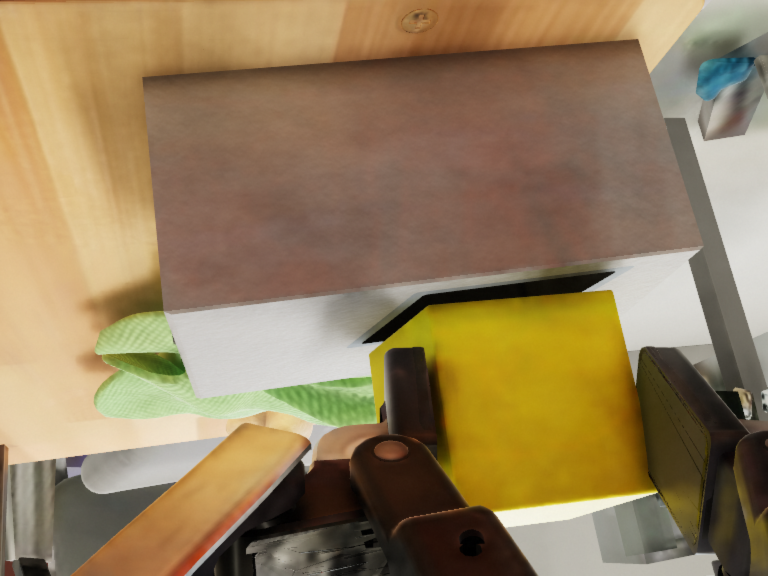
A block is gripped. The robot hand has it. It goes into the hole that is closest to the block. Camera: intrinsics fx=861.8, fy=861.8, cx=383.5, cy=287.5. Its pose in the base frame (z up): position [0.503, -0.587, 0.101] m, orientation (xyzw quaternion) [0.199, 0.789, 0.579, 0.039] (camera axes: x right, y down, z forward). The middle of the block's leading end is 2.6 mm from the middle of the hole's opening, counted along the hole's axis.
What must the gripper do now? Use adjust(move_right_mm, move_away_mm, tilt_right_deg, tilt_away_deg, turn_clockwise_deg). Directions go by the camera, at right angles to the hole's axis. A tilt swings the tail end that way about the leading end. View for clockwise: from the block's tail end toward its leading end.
adjust(0.1, -1.6, 2, 4, 0)
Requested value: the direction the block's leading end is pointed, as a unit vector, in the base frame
[-0.01, 0.07, -1.00]
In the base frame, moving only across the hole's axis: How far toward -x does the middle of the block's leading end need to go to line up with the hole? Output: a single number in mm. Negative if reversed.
0.4
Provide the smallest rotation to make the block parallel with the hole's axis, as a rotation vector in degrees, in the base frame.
[-4, -1, 0]
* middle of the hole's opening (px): [482, 309]
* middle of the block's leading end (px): [484, 322]
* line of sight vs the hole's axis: 74°
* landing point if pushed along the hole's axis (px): [482, 311]
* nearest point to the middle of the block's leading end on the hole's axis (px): [485, 320]
